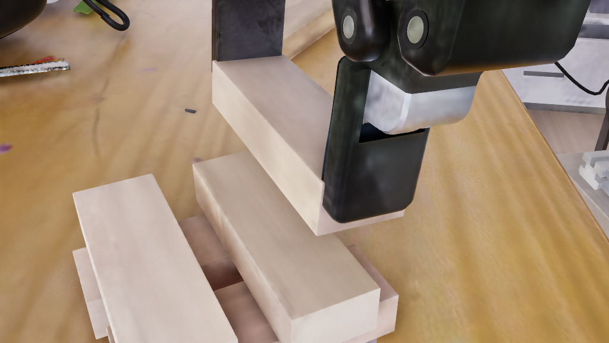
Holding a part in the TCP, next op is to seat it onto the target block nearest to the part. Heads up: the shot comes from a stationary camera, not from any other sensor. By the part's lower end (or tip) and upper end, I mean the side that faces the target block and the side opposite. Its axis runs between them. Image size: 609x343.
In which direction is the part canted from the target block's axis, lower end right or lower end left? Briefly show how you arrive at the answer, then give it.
Lower end at (295, 152)
10 mm back along its center line: (297, 120)
If it were straight, that would be at (294, 121)
The difference has a component of 3.0 px right
At about 3.61 px/mm, that's 3.0 / 3.61 = 0.8 mm
Its upper end leans asin(0.8 / 10) = 5° that way, so its lower end points left
So: left
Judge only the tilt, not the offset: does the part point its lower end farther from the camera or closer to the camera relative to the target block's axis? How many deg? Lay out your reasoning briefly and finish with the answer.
Lower end at (295, 152)
10 mm back along its center line: (297, 120)
If it were straight, that would be at (294, 121)
The difference has a component of 0.6 px farther from the camera
At about 1.74 px/mm, that's 0.6 / 1.74 = 0.3 mm
Its upper end leans asin(0.3 / 10) = 2° that way, so its lower end points closer to the camera
So: 2° closer
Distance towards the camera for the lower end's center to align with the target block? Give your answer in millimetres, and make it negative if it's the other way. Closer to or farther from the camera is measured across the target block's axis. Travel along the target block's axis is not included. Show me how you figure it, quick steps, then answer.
Lower end at (295, 152), target block at (273, 217)
Gap along the axis ≈ 15.4 mm
Pushed straight on, it lands at (295, 195)
Its miss has a component of 21.0 px farther from the camera
Scale that way ≈ 2.05 px/mm
Offset = 21.0 / 2.05 = 10.2 mm
So: 10.2
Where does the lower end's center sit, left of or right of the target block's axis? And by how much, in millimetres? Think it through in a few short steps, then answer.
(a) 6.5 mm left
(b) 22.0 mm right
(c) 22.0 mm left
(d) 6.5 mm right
Lower end at (295, 152), target block at (273, 217)
Gap along the axis ≈ 15.4 mm
Pushed straight on, it lands at (295, 195)
Its miss has a component of 22.1 px right
Scale that way ≈ 3.42 px/mm
Offset = 22.1 / 3.42 = 6.5 mm
So: d
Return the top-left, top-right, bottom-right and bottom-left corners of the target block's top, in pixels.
(190, 163), (262, 145), (382, 288), (290, 322)
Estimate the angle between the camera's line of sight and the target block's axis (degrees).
52
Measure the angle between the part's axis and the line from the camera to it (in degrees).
61
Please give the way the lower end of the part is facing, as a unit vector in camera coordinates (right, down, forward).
[-0.08, 0.85, 0.52]
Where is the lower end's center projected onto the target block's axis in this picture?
(272, 172)
